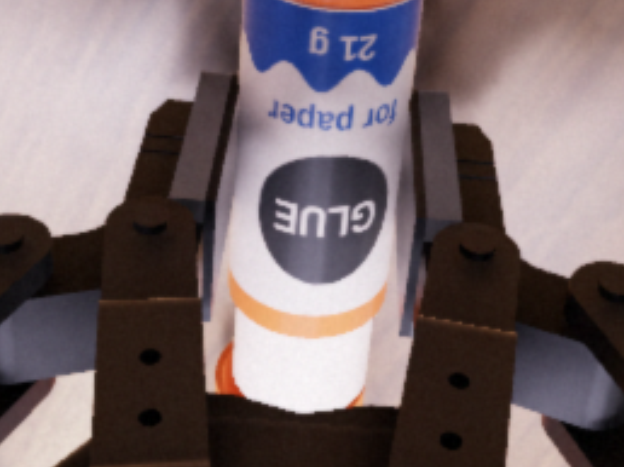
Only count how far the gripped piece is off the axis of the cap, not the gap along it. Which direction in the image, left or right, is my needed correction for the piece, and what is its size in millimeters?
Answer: Left, 1.6 mm
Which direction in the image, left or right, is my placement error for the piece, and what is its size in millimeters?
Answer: Right, 1.6 mm
